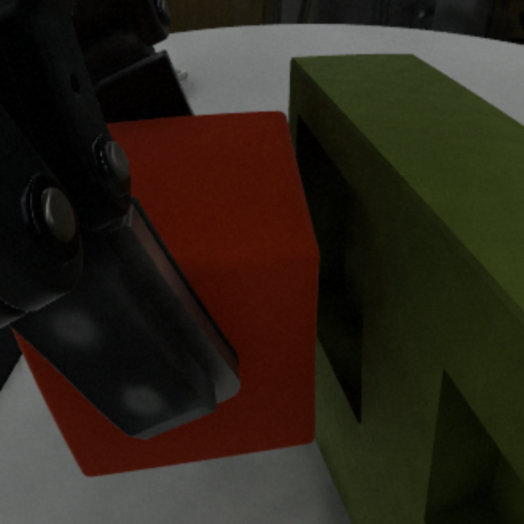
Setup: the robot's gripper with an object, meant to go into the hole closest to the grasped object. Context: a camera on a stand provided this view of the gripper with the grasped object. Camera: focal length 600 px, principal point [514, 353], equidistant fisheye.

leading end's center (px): [296, 273]
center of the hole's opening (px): [323, 262]
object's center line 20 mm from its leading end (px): [198, 284]
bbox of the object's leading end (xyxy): [281, 107, 322, 446]
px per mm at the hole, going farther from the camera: 1.1
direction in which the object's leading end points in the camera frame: [0.89, -0.13, 0.45]
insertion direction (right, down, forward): [0.84, -0.21, 0.49]
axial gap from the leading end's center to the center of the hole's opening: 7.5 mm
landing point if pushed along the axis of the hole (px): [331, 267]
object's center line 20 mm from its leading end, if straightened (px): [199, 292]
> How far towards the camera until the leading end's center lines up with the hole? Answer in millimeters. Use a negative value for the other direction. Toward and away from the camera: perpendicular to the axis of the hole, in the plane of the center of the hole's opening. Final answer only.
-6.2
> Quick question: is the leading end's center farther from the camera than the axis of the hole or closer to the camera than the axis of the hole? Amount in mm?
closer, 6.2 mm
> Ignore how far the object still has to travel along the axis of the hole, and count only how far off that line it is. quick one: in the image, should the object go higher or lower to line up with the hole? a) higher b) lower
a
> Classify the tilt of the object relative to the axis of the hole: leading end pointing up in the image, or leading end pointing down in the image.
down
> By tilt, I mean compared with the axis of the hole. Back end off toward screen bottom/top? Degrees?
Toward screen top, 4.5°
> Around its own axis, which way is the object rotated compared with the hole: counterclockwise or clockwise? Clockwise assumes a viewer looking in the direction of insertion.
clockwise
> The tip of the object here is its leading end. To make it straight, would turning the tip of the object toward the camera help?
No
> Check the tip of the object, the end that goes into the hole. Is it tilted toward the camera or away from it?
Toward the camera
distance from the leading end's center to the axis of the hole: 6.3 mm
